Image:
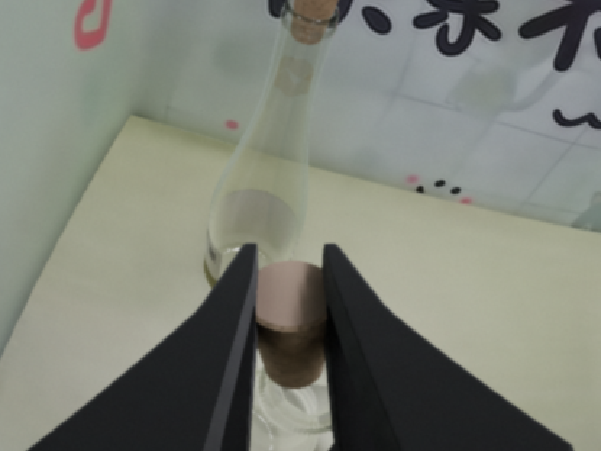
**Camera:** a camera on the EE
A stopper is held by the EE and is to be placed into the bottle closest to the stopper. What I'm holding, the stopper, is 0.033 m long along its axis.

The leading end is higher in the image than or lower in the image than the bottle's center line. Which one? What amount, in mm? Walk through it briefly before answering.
Leading end at [294, 365], bottle at [316, 381]
Gap along the axis ≈ 6.5 mm
Pushed straight in, it lands at [290, 370]
Its miss has a component of 10.1 px toward the top of the picture
Scale that way ≈ 3.11 px/mm
Offset = 10.1 / 3.11 = 3.2 mm
Answer: 3.2 mm higher
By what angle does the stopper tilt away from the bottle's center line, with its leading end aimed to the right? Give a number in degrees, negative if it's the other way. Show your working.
Leading end at [294, 365]
30 mm back along its center line: [290, 300]
If it were straight, that would be at [320, 336]
The difference has a component of 27.5 px to the left
At about 4.21 px/mm, that's 27.5 / 4.21 = 6.5 mm
Its back end leans asin(6.5 / 30) = 13° that way, so its leading end points to the right
Answer: +13
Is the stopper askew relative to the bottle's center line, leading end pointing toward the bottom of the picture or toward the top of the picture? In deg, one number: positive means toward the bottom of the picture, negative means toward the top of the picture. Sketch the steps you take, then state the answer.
Leading end at [294, 365]
30 mm back along its center line: [290, 300]
If it were straight, that would be at [320, 336]
The difference has a component of 37.1 px toward the top of the picture
At about 3.9 px/mm, that's 37.1 / 3.9 = 9.5 mm
Its back end leans asin(9.5 / 30) = 18° that way, so its leading end points toward the bottom of the picture
Answer: +18
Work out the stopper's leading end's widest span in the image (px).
59
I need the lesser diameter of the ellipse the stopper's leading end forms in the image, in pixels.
47
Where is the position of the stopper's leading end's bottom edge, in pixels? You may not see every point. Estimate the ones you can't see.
[293, 390]
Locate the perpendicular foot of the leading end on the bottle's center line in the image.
[321, 377]
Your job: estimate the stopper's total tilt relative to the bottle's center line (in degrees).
23
